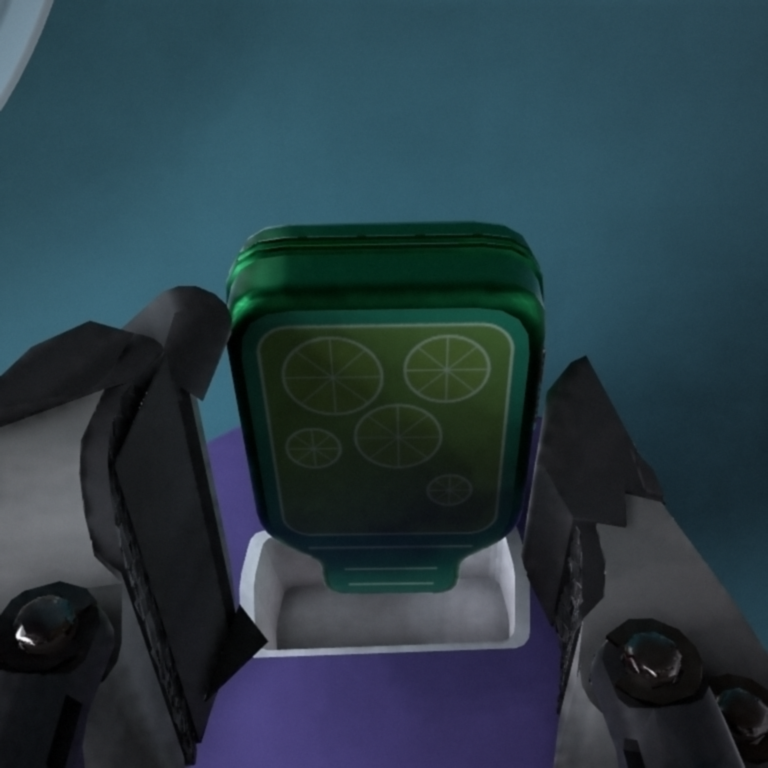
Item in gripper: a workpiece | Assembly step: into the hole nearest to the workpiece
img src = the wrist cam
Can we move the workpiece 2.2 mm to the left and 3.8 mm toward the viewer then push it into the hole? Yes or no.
No. Swing the workpiece's back end 5° to the left and 12° toward the viewer, pivoting on its leading end. Then make that move, and guide it straight in.

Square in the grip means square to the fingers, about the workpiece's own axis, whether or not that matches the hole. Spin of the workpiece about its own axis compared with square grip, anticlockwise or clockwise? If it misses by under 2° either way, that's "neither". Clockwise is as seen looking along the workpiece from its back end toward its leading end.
neither

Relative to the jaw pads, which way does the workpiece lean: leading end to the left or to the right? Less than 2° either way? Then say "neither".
neither

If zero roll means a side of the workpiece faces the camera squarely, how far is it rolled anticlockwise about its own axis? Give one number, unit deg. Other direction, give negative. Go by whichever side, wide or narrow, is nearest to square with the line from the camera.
-1
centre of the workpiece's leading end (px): (391, 559)
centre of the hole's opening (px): (383, 586)
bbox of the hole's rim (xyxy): [249, 525, 521, 651]
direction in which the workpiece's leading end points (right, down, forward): [0.02, 0.74, 0.67]
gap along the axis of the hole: 2.2 mm
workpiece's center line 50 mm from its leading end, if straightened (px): (366, 399)
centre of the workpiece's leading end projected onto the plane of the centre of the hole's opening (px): (392, 564)
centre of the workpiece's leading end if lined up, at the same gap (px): (382, 581)
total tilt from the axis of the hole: 13°
